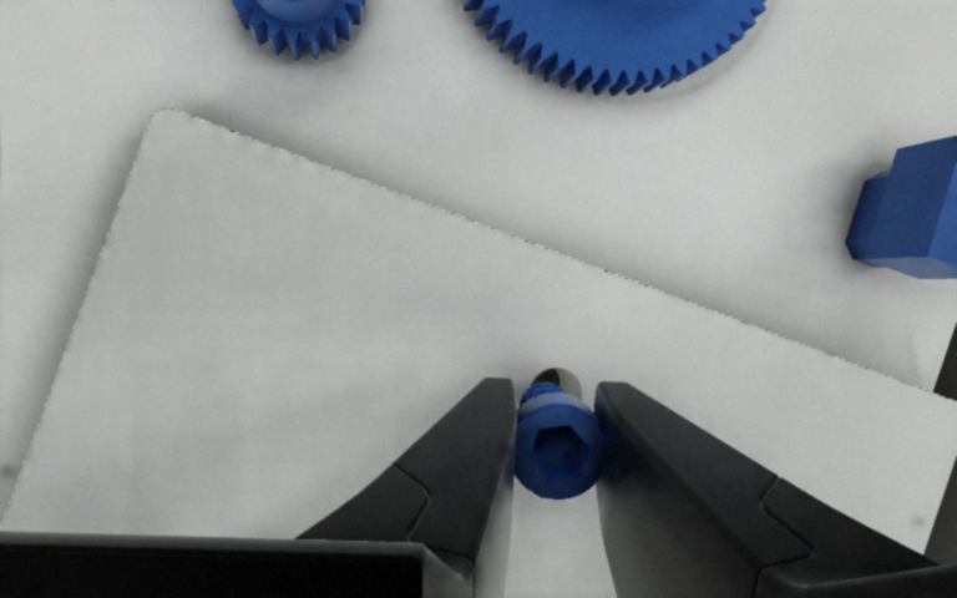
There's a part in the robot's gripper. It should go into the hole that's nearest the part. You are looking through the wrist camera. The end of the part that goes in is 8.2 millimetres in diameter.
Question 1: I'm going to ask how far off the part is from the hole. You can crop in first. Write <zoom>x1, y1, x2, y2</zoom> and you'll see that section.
<zoom>480, 340, 660, 520</zoom>
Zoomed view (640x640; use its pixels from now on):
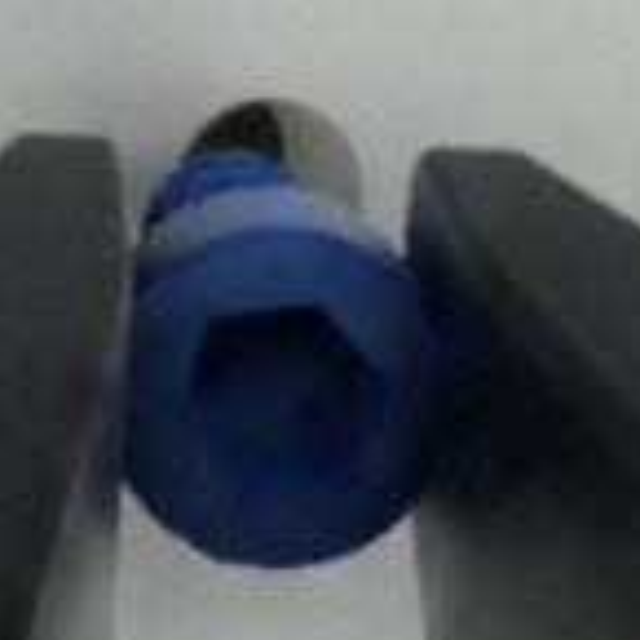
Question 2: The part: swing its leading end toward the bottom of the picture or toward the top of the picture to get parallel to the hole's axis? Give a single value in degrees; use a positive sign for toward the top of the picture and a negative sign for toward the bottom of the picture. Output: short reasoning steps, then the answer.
Leading end at (227, 234)
20 mm back along its center line: (266, 343)
If it were straight, that would be at (348, 317)
The difference has a component of 25.7 px toward the bottom of the picture
At about 25.48 px/mm, that's 25.7 / 25.48 = 1.0 mm
Its back end leans asin(1.0 / 20) = 3° that way, so its leading end points toward the top of the picture
Answer: -3
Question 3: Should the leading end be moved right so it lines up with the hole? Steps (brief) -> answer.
Leading end at (227, 234), hole at (269, 195)
Gap along the axis ≈ 1.9 mm
Pushed straight in, it lands at (218, 227)
Its miss has a component of 51.0 px left
Scale that way ≈ 20.66 px/mm
Offset = 51.0 / 20.66 = 2.5 mm
Answer: Yes
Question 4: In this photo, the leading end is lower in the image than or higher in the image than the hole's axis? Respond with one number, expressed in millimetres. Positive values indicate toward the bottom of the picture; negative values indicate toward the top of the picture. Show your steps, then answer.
Leading end at (227, 234), hole at (269, 195)
Gap along the axis ≈ 1.9 mm
Pushed straight in, it lands at (218, 227)
Its miss has a component of 31.2 px toward the bottom of the picture
Scale that way ≈ 21.27 px/mm
Offset = 31.2 / 21.27 = 1.5 mm
Answer: +1.5
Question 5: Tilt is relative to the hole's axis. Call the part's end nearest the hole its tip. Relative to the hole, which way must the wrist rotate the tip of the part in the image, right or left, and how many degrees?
Left, 9 degrees
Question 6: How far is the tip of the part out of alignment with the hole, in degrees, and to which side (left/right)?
9 degrees, right
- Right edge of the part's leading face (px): (317, 235)
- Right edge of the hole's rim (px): (361, 193)
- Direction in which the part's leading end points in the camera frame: [0.01, -0.08, 1.00]
